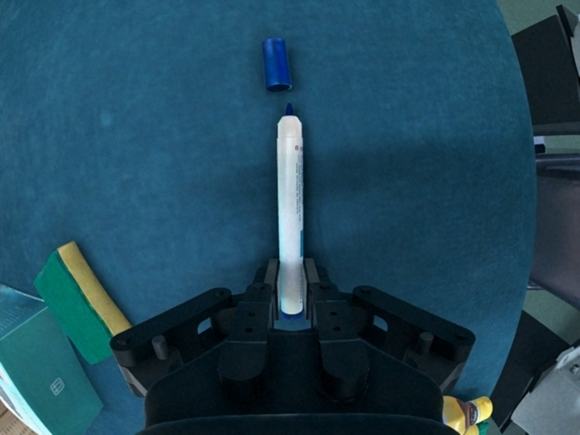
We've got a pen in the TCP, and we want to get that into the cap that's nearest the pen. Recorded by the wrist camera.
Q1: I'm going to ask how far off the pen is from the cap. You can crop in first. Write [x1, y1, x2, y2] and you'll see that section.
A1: [230, 60, 340, 170]
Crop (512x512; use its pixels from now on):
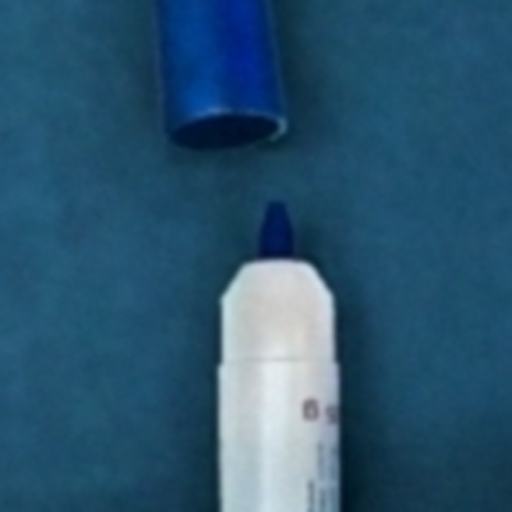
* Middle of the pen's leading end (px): (276, 203)
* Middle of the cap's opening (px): (224, 132)
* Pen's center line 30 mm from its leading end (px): (279, 446)
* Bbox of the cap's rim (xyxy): [168, 114, 281, 149]
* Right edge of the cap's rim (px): (281, 126)
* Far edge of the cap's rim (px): (227, 148)

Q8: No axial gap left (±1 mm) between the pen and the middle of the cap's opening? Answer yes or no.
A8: No
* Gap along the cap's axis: 10.0 mm
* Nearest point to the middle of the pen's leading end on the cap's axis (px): (233, 208)
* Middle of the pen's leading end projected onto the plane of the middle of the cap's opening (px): (267, 126)
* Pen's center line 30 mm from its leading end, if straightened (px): (303, 444)

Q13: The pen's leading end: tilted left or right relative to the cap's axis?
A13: Right

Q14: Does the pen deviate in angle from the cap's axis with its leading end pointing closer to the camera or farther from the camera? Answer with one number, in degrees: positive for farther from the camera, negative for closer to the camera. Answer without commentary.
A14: -0.9
